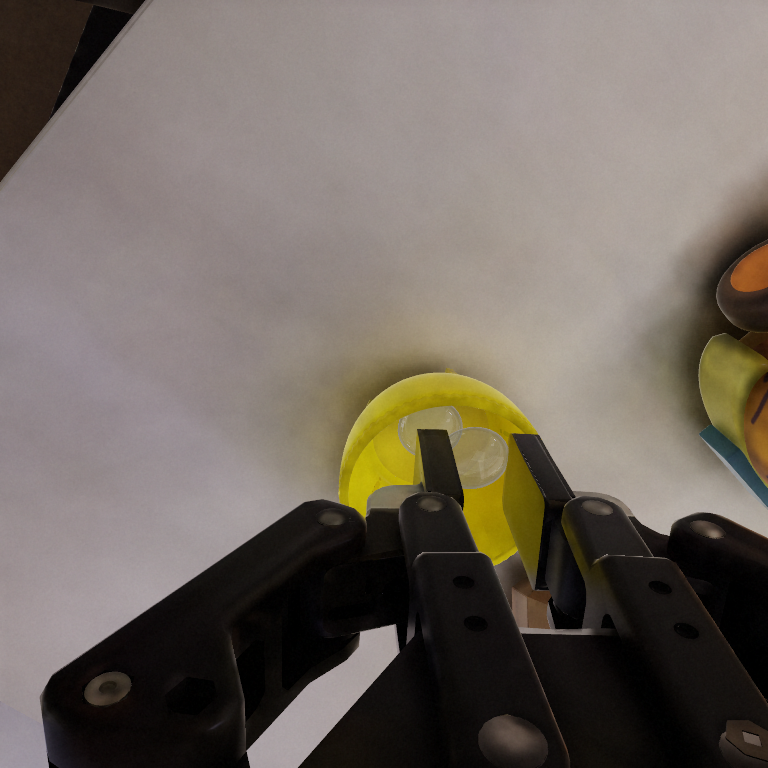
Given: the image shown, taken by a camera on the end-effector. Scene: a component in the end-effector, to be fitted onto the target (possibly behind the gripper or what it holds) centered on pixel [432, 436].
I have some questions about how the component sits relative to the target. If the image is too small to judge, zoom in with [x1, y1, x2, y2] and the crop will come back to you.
[360, 300, 600, 540]
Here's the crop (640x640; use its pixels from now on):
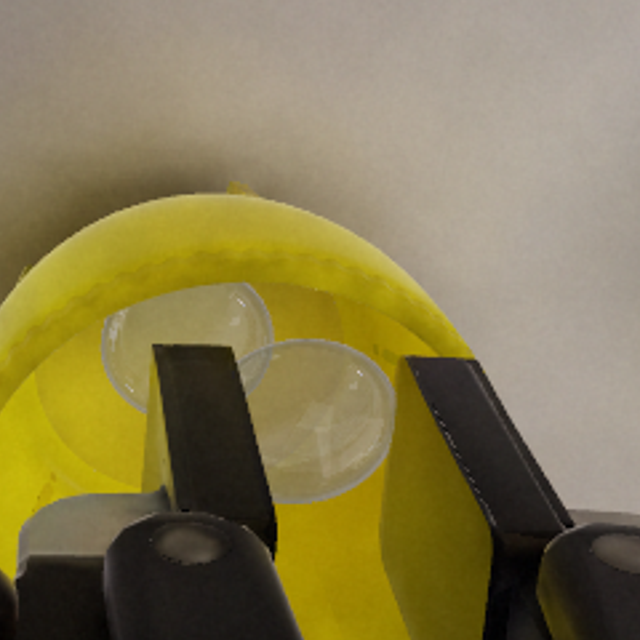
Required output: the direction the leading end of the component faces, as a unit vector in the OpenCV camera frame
[-0.01, -0.64, 0.77]
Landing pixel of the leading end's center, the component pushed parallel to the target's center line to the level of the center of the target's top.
[252, 282]
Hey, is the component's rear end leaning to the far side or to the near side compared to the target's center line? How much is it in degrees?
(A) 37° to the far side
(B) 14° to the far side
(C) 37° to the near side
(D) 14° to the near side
B
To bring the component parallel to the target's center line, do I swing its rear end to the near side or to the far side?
near side
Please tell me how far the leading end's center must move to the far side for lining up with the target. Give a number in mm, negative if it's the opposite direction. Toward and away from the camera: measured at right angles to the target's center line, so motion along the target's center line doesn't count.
7.6
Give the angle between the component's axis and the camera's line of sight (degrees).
46°
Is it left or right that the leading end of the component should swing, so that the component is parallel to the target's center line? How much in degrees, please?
left, 7°
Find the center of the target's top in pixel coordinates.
[193, 364]
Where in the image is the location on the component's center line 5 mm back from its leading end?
[301, 441]
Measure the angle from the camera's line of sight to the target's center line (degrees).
30°
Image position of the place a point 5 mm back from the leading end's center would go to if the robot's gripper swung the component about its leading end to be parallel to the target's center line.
[305, 429]
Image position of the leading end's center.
[295, 403]
